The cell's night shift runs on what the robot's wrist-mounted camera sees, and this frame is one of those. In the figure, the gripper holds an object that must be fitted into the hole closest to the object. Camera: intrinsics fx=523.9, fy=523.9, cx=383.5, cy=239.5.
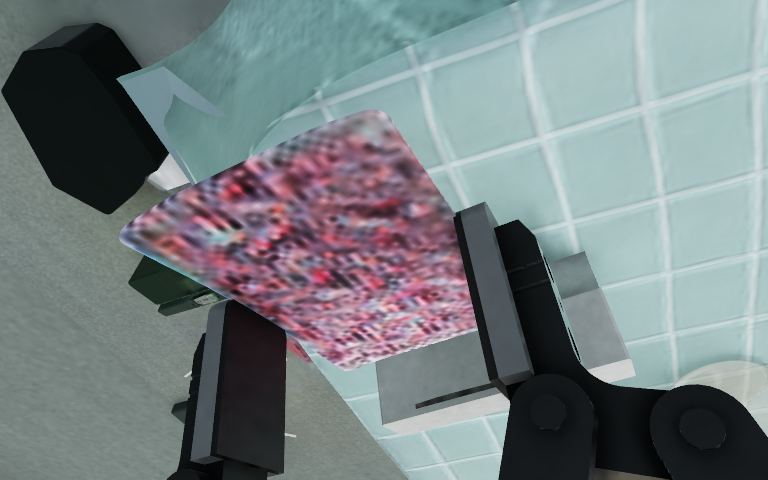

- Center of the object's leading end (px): (429, 344)
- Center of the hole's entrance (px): (481, 387)
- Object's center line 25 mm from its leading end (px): (392, 310)
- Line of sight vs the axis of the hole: 23°
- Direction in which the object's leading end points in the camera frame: [0.45, 0.49, 0.74]
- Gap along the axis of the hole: 64.4 mm
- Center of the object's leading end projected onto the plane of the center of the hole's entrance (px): (492, 399)
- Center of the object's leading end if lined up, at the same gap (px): (416, 330)

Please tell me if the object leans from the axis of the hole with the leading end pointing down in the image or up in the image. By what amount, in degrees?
Down, 1°

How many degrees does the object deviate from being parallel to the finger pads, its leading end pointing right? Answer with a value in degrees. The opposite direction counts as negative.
0

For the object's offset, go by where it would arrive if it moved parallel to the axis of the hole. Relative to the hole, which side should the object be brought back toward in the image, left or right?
Left

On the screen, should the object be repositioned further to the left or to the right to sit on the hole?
It should be repositioned further to the left.

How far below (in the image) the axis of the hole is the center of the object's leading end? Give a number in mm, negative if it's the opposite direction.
4.9

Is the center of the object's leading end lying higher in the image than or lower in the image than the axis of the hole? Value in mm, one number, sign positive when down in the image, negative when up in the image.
4.9
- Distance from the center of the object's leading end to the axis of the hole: 6.3 mm
